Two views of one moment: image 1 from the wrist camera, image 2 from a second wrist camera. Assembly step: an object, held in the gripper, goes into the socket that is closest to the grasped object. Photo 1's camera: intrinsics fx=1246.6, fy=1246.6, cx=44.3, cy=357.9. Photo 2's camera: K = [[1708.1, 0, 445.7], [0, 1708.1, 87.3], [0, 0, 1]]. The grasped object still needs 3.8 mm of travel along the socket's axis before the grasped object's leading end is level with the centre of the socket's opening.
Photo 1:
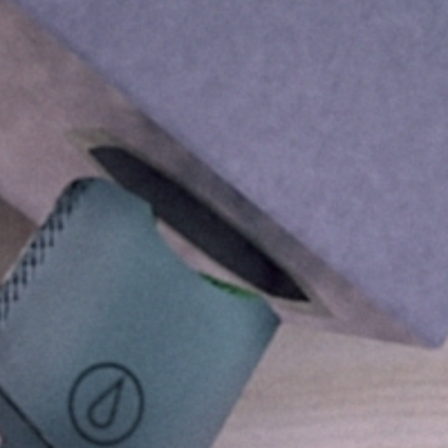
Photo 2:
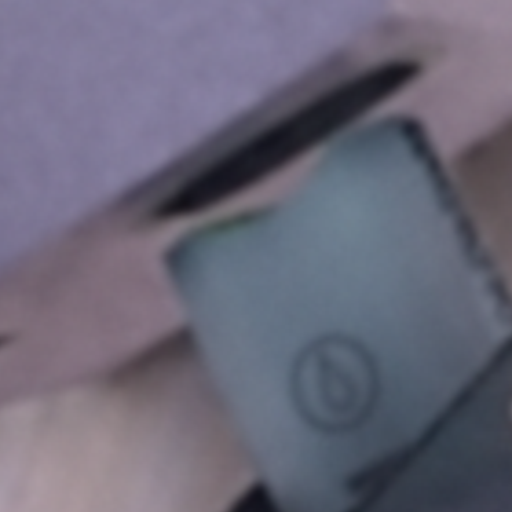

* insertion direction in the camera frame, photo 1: [0.55, -0.83, 0.09]
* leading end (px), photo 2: x=291, y=189
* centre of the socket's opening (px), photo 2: x=288, y=142
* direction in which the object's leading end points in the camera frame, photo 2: [-0.44, -0.85, 0.28]
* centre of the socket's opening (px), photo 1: x=199, y=226
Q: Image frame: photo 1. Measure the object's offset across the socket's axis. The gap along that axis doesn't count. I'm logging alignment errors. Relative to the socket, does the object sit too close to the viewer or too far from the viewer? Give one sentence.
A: It sits too close to the viewer.
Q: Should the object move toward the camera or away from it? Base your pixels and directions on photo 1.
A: away
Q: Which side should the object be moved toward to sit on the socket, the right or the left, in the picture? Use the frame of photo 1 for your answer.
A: right
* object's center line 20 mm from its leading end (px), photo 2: x=396, y=407
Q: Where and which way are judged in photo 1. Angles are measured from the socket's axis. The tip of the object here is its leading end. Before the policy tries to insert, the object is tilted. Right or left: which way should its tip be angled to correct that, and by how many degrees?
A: Right, 2 degrees
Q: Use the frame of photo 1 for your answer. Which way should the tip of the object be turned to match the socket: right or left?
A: Right
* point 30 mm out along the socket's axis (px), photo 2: x=460, y=462
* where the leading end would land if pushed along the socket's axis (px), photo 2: x=270, y=149
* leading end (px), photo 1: x=175, y=252
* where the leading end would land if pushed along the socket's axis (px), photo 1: x=196, y=219
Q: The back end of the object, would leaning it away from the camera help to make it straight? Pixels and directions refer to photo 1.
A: Yes
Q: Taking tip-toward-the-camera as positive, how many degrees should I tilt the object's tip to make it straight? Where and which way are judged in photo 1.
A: 5 degrees
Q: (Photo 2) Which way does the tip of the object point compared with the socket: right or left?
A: Right
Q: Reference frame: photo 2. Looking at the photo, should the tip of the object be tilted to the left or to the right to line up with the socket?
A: To the left.
